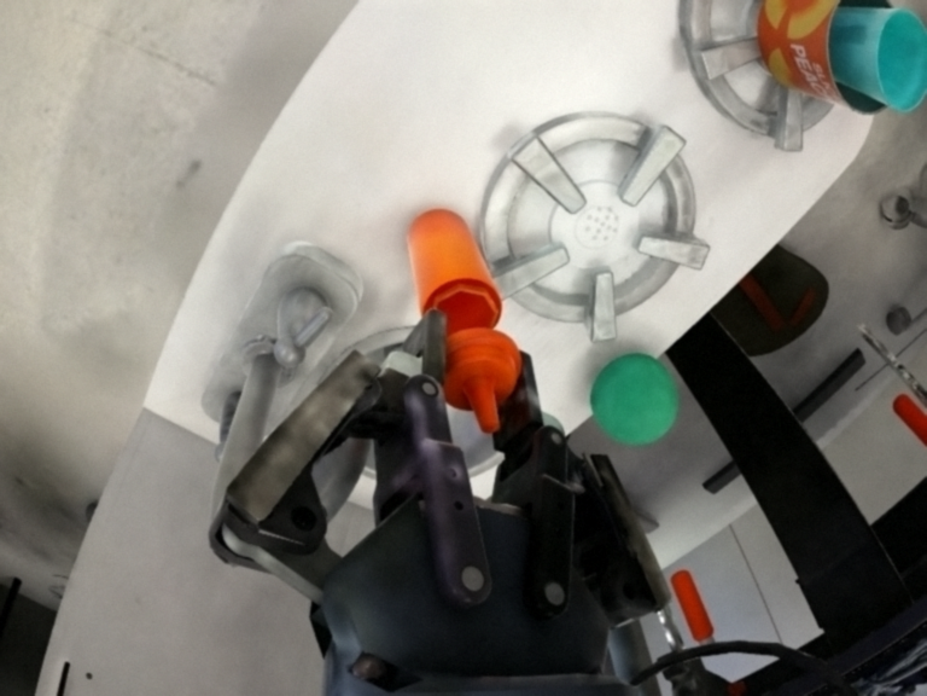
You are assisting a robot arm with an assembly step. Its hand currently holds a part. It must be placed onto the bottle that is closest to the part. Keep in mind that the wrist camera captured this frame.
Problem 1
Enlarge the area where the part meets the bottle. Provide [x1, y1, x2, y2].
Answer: [380, 240, 610, 470]
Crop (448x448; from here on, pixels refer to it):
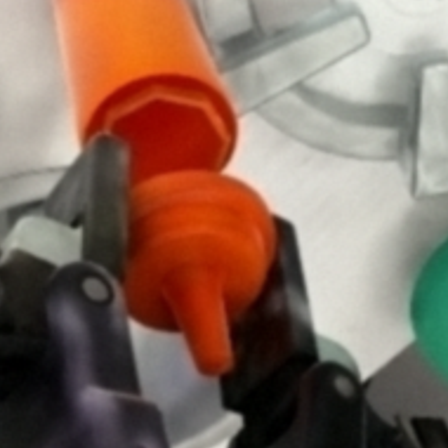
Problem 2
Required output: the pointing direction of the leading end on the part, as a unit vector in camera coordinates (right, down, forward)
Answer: [-0.11, -0.66, 0.74]
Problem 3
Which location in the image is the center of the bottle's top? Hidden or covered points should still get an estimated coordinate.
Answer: (163, 151)
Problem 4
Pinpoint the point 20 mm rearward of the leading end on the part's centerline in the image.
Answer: (196, 317)
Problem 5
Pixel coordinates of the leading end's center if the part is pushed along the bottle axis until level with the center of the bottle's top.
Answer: (166, 152)
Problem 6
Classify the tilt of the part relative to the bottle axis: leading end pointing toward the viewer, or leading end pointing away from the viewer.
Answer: Toward
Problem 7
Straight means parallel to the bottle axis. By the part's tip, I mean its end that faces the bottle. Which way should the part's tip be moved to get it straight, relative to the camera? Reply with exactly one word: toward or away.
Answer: away
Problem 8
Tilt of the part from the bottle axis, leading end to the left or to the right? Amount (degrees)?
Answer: 0°
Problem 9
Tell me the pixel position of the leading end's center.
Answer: (182, 239)
